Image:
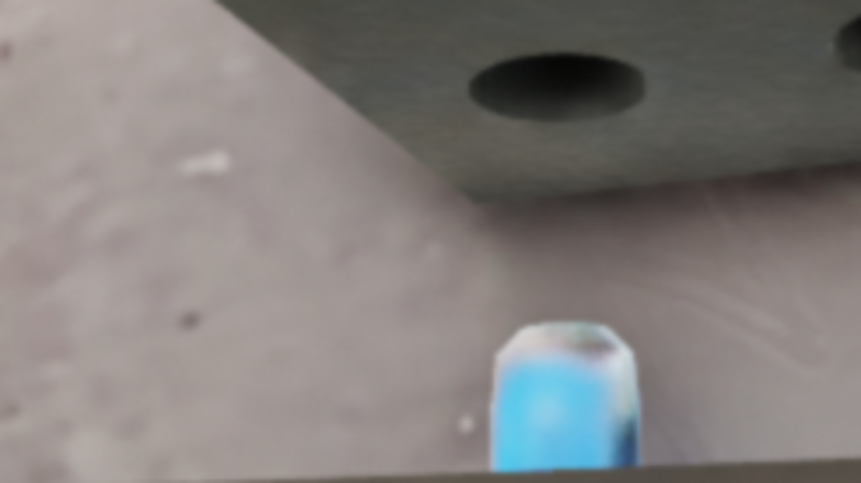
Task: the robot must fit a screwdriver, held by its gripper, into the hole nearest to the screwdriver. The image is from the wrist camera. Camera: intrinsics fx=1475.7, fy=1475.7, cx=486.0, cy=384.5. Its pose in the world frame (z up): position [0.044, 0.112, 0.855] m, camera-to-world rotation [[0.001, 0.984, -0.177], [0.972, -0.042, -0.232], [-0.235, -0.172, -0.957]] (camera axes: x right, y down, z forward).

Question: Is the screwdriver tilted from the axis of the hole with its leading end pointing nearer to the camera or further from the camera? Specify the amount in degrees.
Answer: 1° nearer

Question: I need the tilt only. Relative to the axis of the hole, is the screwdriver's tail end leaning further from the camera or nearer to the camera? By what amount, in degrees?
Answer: 1° further

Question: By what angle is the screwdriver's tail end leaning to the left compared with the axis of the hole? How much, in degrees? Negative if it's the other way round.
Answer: 0

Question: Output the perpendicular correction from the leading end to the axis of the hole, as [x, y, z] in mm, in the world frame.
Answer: [0.0, 0.1, 2.2]

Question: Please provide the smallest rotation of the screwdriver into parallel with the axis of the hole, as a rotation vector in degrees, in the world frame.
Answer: [0, -1, 0]

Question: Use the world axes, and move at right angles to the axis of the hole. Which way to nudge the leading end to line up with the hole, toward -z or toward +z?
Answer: +z

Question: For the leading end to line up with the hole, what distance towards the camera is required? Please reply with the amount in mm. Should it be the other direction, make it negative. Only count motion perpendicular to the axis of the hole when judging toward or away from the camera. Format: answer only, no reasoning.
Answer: +2

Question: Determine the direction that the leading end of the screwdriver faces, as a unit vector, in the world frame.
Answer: [-1.00, 0.00, 0.02]

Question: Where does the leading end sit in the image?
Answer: (564, 326)

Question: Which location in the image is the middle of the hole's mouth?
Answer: (559, 89)

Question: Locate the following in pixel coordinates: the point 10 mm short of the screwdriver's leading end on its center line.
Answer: (565, 426)

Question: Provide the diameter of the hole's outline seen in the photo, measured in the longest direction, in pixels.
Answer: 183

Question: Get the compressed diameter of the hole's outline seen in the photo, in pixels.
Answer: 68

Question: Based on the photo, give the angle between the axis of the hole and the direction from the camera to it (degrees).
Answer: 69

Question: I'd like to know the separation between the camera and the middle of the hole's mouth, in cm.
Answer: 15.2 cm

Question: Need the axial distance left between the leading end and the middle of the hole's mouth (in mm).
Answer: 24

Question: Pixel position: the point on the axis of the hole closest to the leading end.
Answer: (561, 321)
